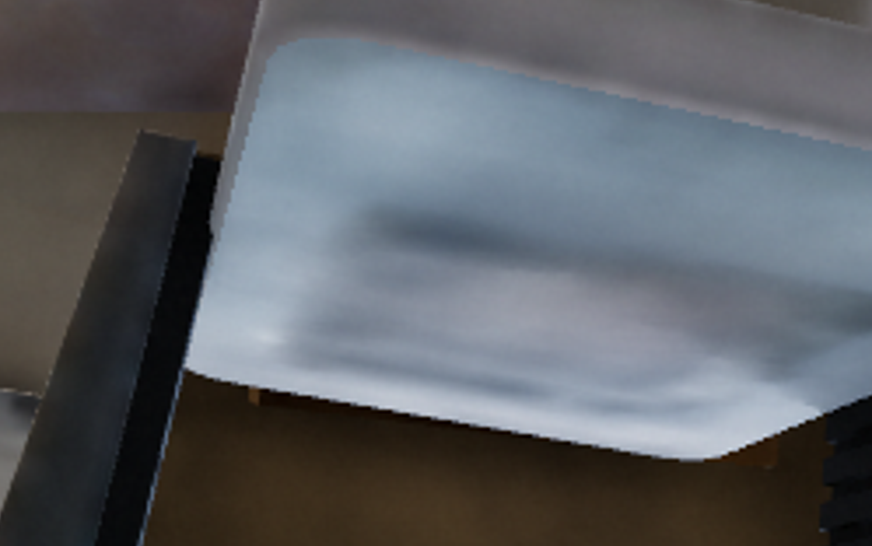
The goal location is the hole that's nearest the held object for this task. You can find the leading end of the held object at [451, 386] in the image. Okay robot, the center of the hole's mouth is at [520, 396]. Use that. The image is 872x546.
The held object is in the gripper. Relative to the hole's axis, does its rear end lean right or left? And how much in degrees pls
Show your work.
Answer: Leading end at [451, 386]
50 mm back along its center line: [583, 268]
If it were straight, that would be at [510, 334]
The difference has a component of 75.3 px right
At about 11.91 px/mm, that's 75.3 / 11.91 = 6.3 mm
Its rear end leans asin(6.3 / 50) = 7° that way, so its leading end points left
Final answer: Right, 7°

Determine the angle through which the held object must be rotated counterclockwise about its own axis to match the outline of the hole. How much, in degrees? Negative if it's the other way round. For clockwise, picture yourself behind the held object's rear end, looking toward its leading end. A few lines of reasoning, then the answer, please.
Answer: Across its leading end, its midline runs from [199, 341] to [688, 428]
Matched to the hole, that would run from [198, 350] to [688, 421]
So it's rolled about 2° clockwise
Final answer: 2

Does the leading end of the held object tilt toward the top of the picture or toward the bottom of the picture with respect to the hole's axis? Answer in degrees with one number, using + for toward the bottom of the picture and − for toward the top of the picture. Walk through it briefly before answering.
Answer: Leading end at [451, 386]
50 mm back along its center line: [583, 268]
If it were straight, that would be at [510, 334]
The difference has a component of 69.4 px toward the top of the picture
At about 12.02 px/mm, that's 69.4 / 12.02 = 5.8 mm
Its rear end leans asin(5.8 / 50) = 7° that way, so its leading end points toward the bottom of the picture
Final answer: 7

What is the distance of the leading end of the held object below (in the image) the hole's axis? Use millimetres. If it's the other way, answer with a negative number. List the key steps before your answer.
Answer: Leading end at [451, 386], hole at [520, 396]
Gap along the axis ≈ 4.3 mm
Pushed straight in, it lands at [447, 389]
Its miss has a component of 6.0 px toward the top of the picture
Scale that way ≈ 8.6 px/mm
Offset = 6.0 / 8.6 = 0.7 mm
Final answer: -0.7

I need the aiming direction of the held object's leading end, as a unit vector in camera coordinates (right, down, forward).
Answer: [-0.24, 0.36, 0.90]

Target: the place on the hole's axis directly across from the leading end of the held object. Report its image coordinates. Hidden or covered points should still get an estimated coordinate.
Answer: [525, 393]
